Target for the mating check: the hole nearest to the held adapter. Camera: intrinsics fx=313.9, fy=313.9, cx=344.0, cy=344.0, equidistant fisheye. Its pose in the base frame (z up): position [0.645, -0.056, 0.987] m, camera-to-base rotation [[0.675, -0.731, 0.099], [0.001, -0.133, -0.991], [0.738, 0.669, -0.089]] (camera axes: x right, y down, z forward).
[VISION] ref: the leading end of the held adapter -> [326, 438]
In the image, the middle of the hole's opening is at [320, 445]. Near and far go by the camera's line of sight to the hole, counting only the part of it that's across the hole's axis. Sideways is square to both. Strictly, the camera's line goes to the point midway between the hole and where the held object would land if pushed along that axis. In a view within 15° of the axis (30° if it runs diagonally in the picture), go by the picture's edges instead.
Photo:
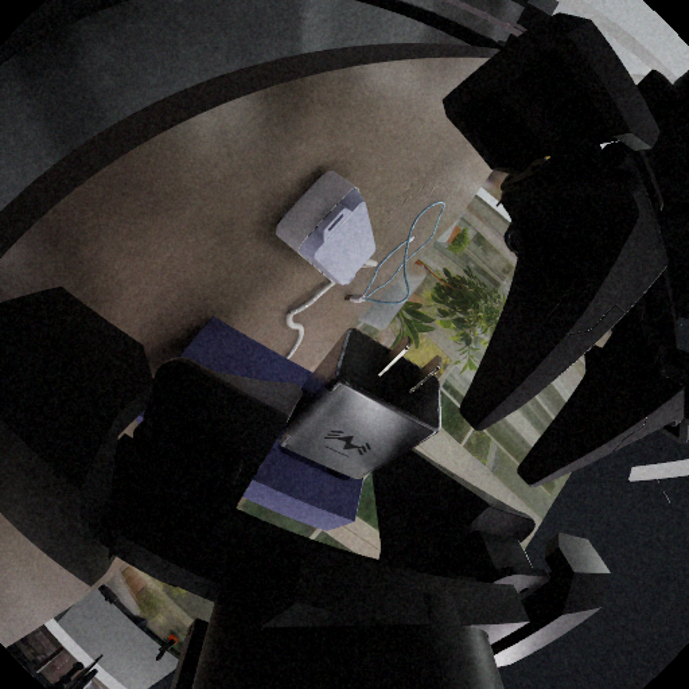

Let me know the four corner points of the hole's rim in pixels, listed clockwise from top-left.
[292, 408], [358, 440], [349, 482], [275, 449]
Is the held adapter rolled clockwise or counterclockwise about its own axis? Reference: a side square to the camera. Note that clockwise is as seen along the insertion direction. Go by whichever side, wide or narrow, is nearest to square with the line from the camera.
Counterclockwise
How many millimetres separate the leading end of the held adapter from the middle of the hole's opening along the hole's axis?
28 mm
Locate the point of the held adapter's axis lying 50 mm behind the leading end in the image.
[392, 381]
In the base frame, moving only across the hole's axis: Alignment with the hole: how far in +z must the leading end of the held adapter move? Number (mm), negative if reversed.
2
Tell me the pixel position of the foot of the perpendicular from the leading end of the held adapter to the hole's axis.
[344, 423]
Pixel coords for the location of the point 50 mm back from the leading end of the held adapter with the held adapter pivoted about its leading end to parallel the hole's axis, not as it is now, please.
[390, 379]
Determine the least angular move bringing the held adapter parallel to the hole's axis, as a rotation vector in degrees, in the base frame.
[-1, 1, 0]
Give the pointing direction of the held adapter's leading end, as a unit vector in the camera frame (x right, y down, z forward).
[-0.49, 0.60, 0.63]
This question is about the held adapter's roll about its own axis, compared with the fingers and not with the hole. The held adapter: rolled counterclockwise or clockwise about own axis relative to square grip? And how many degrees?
Counterclockwise, 1 degree
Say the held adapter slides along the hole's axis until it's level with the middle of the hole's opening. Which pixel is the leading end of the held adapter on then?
[302, 459]
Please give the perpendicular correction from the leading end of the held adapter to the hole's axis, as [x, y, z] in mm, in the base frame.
[9.8, -9.9, 2.1]
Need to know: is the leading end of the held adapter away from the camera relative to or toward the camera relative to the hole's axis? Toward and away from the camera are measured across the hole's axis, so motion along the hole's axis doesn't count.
Toward
